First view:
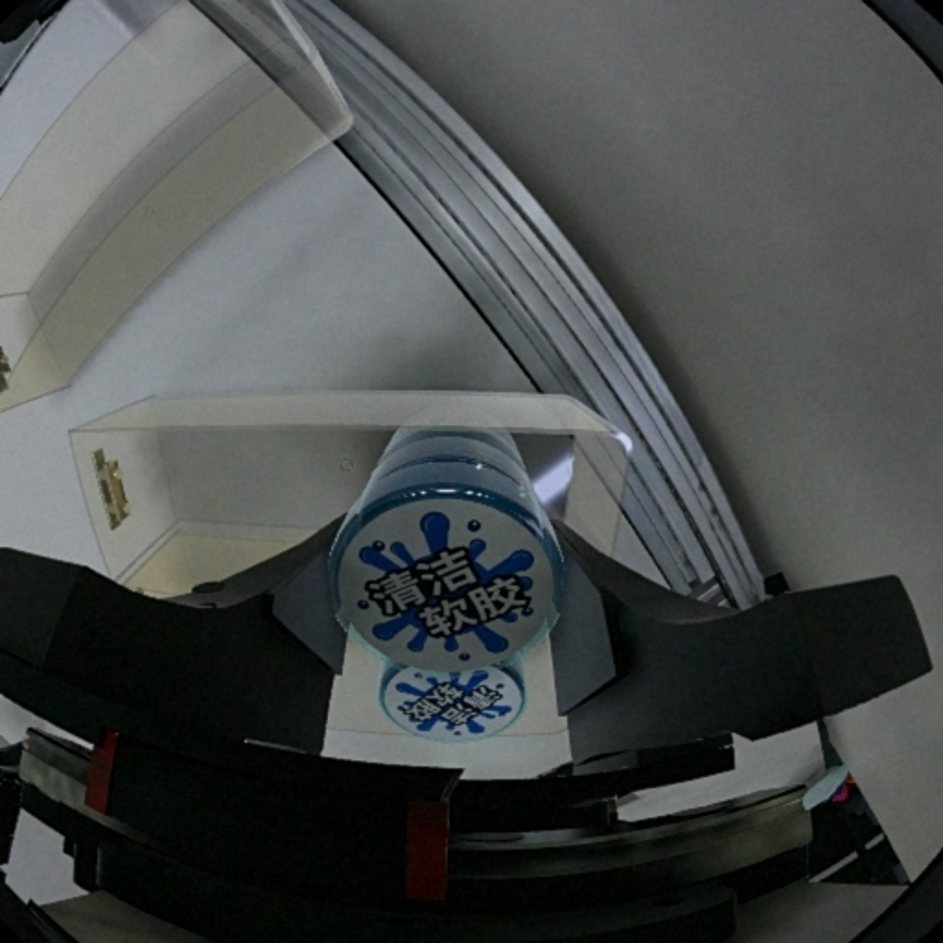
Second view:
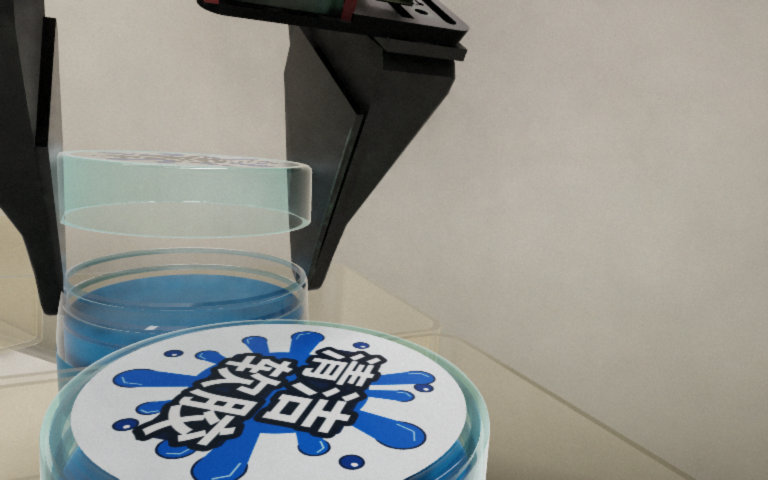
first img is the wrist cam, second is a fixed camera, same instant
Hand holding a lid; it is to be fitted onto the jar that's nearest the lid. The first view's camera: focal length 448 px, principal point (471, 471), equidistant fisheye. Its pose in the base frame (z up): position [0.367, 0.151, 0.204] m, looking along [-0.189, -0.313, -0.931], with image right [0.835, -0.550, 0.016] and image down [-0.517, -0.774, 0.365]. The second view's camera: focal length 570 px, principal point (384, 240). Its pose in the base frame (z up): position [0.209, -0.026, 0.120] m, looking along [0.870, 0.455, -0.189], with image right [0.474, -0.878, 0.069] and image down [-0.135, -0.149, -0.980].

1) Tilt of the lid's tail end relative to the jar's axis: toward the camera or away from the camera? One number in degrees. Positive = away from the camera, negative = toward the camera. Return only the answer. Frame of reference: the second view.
+1

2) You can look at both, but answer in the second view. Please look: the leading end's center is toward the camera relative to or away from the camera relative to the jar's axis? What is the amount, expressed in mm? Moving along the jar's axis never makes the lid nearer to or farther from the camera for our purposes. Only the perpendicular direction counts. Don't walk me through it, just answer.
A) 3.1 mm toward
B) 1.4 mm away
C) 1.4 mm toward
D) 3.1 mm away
D

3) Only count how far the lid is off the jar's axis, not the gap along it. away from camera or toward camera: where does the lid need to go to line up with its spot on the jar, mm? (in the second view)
toward camera, 3.1 mm
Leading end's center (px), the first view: (447, 565)
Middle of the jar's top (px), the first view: (447, 549)
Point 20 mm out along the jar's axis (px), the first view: (445, 585)
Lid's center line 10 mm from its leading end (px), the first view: (446, 585)
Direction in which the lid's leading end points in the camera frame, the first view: [-0.02, -0.35, 0.94]
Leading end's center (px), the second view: (190, 216)
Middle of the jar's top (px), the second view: (191, 270)
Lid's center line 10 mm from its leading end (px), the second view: (191, 180)
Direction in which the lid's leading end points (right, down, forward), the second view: [-0.07, 0.98, 0.17]
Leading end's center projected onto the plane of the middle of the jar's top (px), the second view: (190, 267)
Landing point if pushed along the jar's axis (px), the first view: (448, 541)

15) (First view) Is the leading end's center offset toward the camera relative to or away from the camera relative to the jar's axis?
Toward
